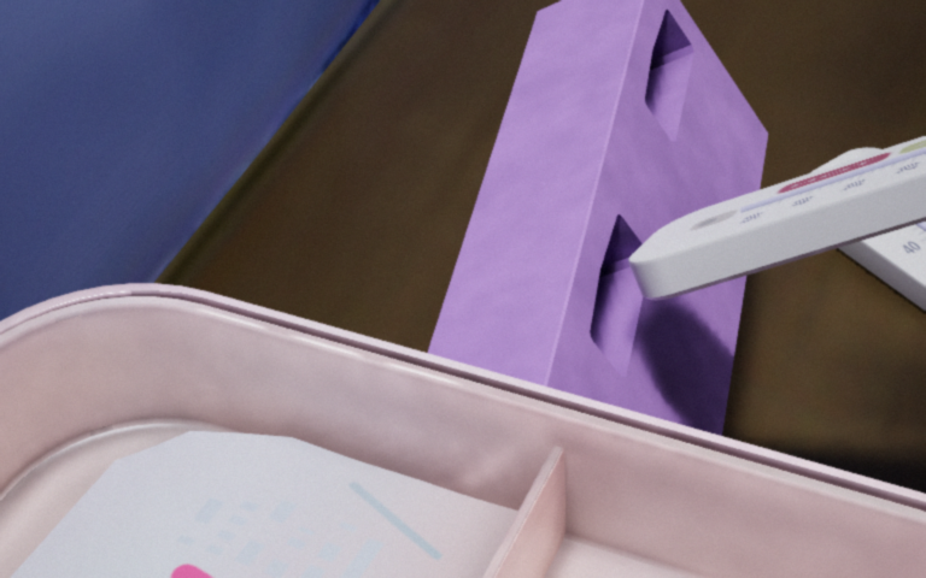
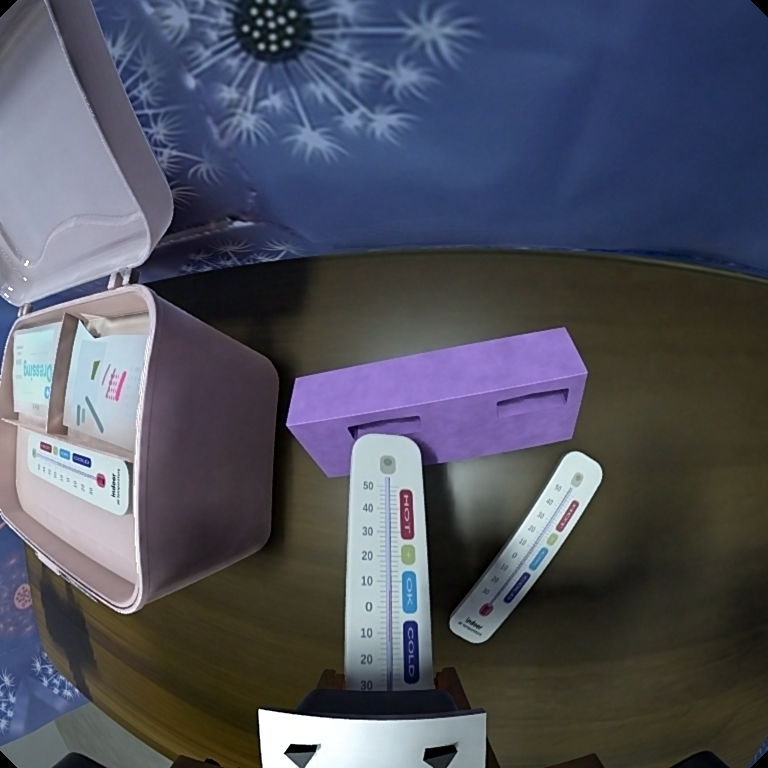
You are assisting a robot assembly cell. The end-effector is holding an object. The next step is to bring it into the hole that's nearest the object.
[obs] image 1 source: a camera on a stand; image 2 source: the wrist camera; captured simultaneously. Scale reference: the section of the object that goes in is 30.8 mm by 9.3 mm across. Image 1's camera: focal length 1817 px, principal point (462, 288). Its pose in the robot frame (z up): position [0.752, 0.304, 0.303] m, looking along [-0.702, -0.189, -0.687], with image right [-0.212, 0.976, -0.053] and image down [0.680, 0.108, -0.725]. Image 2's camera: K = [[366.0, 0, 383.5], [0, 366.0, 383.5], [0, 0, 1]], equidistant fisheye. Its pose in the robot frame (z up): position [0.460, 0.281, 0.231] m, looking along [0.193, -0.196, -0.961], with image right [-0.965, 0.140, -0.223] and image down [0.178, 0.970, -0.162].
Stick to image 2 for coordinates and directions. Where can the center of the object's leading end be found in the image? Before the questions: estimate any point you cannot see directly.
(385, 438)

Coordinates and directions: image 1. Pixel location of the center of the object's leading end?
(647, 264)

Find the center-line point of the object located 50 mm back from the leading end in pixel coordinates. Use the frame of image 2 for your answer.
(387, 543)

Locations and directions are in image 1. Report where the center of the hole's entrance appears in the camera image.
(620, 292)

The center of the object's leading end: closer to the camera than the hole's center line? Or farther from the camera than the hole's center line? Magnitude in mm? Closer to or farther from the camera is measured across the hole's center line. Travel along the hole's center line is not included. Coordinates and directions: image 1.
Closer, 1 mm

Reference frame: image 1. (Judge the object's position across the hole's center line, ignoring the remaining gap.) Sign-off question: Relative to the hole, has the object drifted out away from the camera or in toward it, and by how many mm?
In toward the camera, 1 mm

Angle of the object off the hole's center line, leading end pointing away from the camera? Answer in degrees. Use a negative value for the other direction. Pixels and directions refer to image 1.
-1

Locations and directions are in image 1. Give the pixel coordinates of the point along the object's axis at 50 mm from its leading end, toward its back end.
(892, 187)

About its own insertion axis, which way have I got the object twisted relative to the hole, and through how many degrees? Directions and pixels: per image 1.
Clockwise, through 24 degrees.

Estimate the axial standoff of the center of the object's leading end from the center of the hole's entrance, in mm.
8 mm

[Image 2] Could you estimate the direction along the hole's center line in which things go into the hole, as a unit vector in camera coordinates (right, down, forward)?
[0.00, -0.74, 0.67]

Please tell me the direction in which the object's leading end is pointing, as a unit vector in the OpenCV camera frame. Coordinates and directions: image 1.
[-0.82, 0.27, 0.51]

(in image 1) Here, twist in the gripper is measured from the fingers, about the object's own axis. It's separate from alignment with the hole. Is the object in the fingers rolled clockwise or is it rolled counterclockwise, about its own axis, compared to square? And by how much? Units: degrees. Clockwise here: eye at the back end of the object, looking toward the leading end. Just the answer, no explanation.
Clockwise, 11°

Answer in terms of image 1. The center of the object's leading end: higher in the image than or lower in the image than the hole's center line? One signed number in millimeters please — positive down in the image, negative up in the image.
-3

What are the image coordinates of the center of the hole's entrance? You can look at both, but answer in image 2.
(385, 428)

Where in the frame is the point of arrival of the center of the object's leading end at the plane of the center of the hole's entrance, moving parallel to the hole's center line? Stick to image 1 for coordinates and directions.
(611, 276)

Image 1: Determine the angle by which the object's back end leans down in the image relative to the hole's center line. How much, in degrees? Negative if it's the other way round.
1

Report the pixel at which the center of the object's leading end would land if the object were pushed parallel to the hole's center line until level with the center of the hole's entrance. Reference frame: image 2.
(385, 424)
